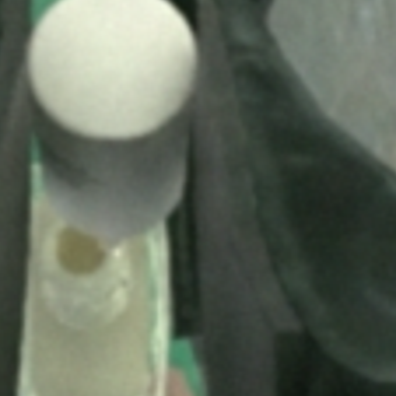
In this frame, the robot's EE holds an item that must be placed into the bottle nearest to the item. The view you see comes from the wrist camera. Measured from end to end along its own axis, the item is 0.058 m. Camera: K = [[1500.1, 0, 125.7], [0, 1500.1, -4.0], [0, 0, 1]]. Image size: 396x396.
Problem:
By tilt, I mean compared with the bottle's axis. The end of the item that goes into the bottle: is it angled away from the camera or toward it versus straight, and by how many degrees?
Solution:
Away from the camera, 4°

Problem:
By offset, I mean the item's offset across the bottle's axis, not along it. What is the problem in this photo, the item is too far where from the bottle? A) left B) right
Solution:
B

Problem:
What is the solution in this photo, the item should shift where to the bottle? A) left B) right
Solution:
A

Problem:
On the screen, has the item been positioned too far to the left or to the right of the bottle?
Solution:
It has been positioned too far to the right.
